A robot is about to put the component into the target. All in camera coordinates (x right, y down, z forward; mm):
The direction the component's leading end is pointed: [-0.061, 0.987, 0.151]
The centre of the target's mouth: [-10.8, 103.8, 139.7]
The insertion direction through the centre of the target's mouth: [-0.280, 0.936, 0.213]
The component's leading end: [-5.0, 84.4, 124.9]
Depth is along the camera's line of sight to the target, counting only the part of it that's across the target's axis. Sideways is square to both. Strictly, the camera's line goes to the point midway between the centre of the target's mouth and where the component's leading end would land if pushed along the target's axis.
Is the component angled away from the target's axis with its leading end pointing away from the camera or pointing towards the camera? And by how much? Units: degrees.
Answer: 1 degree towards
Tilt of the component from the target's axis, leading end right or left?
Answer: right
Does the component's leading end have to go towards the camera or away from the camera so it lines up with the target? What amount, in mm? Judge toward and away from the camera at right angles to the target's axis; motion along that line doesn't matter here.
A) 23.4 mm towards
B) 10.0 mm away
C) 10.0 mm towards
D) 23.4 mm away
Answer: B
